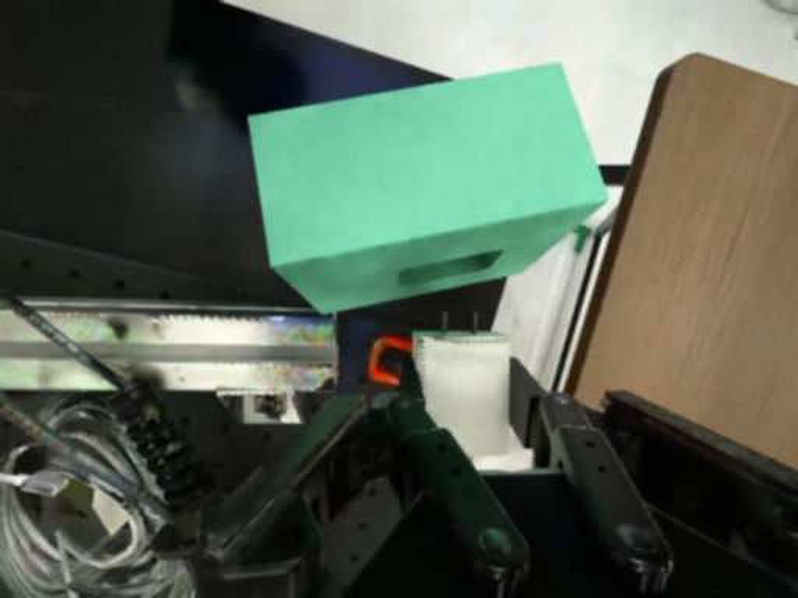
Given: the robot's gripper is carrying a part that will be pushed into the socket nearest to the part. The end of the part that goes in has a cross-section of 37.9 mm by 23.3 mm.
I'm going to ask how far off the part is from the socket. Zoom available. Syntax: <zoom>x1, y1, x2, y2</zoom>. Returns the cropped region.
<zoom>310, 180, 590, 460</zoom>
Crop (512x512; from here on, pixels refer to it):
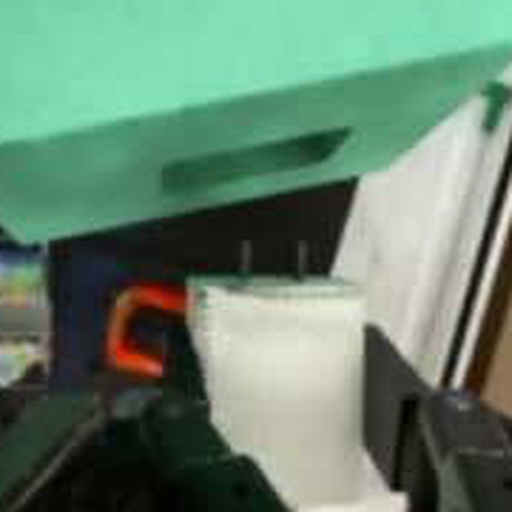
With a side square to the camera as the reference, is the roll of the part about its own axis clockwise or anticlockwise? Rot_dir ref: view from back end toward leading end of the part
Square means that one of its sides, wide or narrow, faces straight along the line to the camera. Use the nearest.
clockwise
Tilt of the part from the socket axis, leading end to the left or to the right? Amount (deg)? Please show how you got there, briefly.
Leading end at [272, 241]
50 mm back along its center line: [270, 459]
If it were straight, that would be at [328, 465]
The difference has a component of 55.9 px to the left
At about 4.5 px/mm, that's 55.9 / 4.5 = 12.4 mm
Its back end leans asin(12.4 / 50) = 14° that way, so its leading end points to the right
Answer: 14° right
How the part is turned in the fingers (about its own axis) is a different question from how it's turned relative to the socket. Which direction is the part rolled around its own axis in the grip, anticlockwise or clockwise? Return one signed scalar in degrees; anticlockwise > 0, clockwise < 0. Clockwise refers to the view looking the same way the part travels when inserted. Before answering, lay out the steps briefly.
Across its leading end, its midline runs from [242, 241] to [302, 241]
Square in the fingers, that would run from [241, 241] to [302, 241]
So it's rolled about 0°
Answer: 0
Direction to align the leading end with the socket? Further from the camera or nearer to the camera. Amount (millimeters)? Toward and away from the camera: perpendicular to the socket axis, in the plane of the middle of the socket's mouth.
Can't tell exactly from this view: somewhere between 10.0 mm nearer and 1.0 mm further. A closer look or another angle would help.
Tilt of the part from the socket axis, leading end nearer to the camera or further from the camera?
nearer
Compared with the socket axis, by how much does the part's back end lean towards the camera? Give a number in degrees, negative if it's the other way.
-10
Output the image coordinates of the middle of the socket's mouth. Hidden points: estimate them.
[251, 163]
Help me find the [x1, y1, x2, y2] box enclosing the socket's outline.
[159, 124, 358, 196]
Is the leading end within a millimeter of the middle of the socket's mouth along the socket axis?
no
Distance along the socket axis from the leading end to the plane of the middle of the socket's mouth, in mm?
17.3 mm
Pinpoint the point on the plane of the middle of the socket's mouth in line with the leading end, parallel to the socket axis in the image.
[254, 170]
